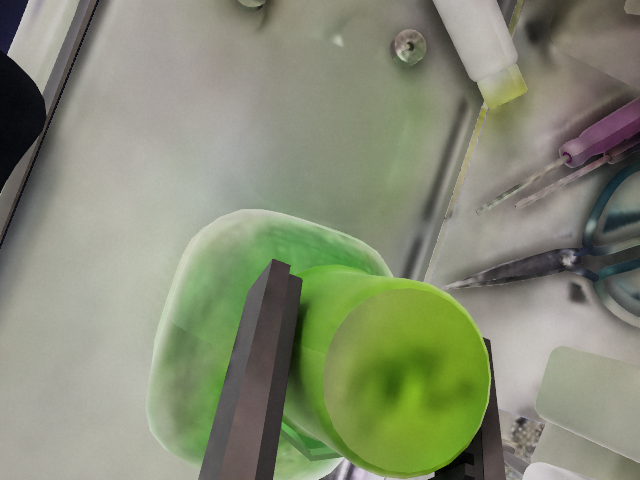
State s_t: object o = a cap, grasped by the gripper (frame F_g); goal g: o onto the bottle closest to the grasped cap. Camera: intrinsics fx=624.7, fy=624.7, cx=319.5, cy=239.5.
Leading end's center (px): (334, 350)
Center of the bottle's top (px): (331, 401)
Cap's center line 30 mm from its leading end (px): (396, 363)
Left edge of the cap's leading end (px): (249, 355)
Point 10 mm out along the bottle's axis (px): (343, 411)
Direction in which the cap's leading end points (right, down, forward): [-0.33, 0.09, 0.94]
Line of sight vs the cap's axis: 21°
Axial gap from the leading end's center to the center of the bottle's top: 21.9 mm
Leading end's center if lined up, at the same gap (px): (358, 426)
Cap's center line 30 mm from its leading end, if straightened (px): (382, 380)
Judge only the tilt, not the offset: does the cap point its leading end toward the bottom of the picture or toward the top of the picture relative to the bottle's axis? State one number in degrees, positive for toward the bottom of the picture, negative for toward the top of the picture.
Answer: 5
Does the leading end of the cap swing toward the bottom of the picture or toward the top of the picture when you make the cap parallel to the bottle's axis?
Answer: Up
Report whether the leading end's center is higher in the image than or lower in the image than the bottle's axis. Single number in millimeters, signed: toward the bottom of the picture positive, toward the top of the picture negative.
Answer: -16.6
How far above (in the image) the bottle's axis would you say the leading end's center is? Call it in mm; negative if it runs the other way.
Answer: 16.6
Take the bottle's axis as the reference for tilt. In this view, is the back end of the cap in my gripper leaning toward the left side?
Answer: No
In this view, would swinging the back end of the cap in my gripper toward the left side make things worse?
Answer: No
